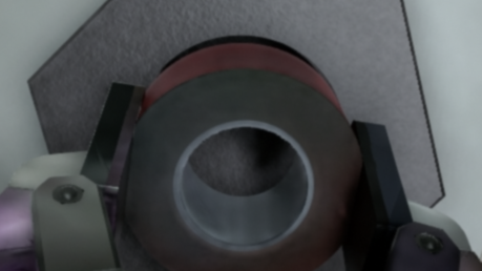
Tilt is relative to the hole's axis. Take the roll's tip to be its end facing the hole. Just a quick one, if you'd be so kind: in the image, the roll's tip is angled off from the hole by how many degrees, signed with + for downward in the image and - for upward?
-10.9°
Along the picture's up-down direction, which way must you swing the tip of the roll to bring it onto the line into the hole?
Downward
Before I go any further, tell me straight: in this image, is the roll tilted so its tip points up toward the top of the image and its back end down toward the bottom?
Yes
